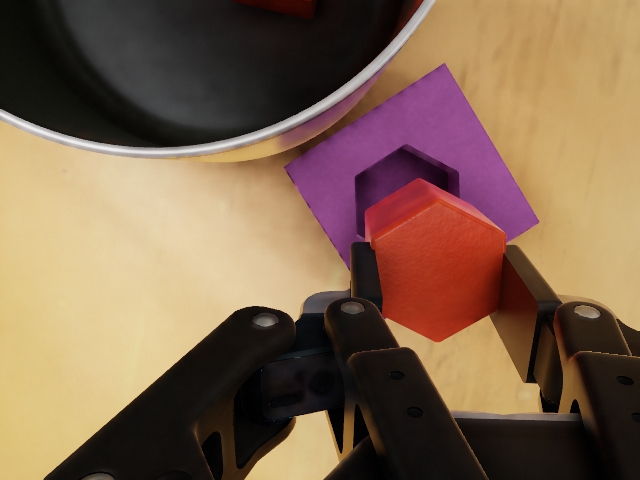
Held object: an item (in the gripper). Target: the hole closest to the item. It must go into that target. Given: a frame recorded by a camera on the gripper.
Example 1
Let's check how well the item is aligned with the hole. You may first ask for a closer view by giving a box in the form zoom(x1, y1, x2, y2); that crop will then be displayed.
zoom(310, 130, 590, 410)
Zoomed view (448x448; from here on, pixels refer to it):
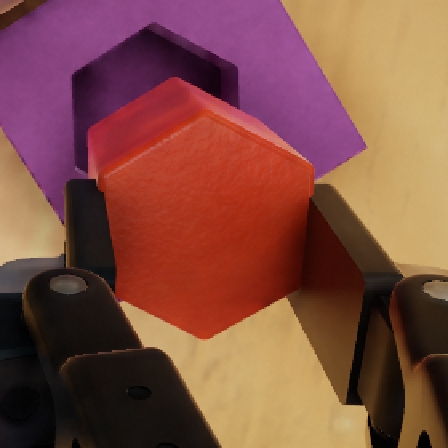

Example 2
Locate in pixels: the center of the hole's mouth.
[156, 119]

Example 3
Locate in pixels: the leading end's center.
[173, 172]

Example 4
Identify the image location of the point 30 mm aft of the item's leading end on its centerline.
[196, 213]

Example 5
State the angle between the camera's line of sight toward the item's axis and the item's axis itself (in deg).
17°

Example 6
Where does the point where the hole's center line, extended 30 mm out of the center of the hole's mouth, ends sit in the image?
[182, 125]

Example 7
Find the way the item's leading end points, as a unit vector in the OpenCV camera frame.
[0.03, -0.25, 0.97]

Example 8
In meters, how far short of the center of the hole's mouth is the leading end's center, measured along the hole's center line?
Can't tell exactly when looking along the axis: roughly 0.0000 to 0.0210 m. A side view would help.

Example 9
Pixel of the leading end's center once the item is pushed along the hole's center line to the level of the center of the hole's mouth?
[165, 168]

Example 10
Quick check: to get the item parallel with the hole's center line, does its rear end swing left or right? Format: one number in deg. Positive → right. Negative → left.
2

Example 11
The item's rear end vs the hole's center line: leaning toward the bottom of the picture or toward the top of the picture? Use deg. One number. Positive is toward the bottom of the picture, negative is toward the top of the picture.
9

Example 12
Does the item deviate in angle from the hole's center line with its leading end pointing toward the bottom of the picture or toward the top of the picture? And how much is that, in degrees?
up, 9°

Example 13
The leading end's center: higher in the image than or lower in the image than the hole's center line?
lower

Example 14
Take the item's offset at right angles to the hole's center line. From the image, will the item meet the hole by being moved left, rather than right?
Yes

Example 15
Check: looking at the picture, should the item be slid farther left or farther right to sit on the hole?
Farther left
